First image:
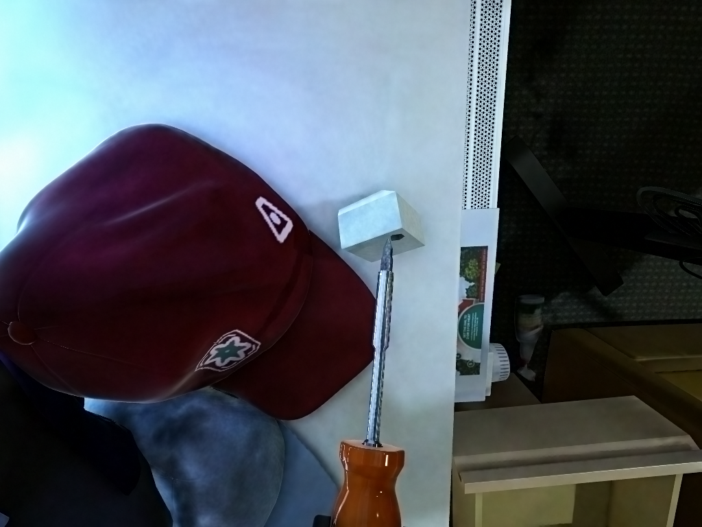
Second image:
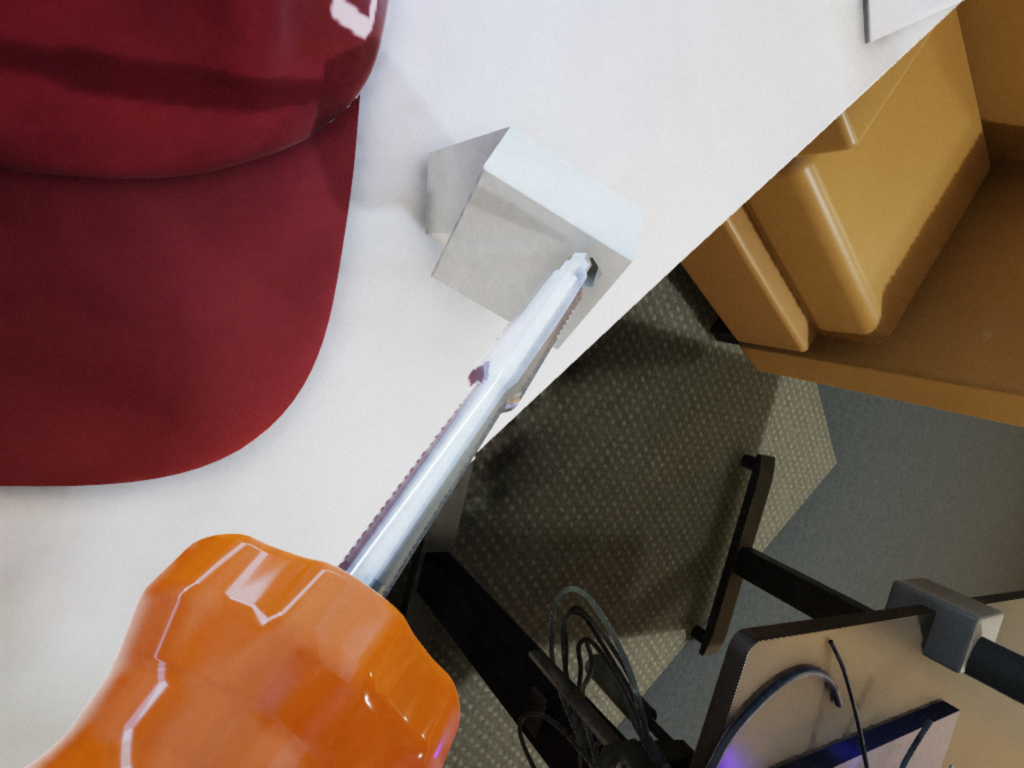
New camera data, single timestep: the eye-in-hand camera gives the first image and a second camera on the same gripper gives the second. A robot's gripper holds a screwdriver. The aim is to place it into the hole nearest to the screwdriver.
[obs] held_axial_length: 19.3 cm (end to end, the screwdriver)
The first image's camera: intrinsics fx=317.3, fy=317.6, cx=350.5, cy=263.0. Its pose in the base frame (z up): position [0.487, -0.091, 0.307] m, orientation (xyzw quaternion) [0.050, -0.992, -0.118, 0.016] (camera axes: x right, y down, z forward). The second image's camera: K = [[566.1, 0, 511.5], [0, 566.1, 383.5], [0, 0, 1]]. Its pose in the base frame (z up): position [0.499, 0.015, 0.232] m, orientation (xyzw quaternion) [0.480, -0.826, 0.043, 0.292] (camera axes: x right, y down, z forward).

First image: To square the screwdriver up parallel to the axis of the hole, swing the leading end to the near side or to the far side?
near side
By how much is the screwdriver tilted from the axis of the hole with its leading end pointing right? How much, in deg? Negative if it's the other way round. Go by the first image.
12
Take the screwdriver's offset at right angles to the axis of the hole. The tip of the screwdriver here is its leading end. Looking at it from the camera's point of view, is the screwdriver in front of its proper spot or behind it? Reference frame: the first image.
front
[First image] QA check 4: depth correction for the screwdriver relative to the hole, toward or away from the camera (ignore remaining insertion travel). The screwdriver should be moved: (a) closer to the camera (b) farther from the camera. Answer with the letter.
b
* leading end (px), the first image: (388, 239)
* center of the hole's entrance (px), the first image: (396, 237)
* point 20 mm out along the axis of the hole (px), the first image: (401, 268)
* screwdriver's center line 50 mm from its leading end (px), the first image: (382, 323)
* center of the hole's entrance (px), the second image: (582, 271)
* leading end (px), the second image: (585, 254)
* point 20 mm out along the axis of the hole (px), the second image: (565, 320)
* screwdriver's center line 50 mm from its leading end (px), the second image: (518, 353)
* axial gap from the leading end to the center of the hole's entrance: 2.5 mm
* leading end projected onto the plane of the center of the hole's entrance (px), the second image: (587, 249)
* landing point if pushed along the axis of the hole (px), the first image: (388, 235)
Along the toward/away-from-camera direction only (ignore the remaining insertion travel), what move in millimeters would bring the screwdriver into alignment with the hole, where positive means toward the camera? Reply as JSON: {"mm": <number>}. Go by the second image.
{"mm": -6.8}
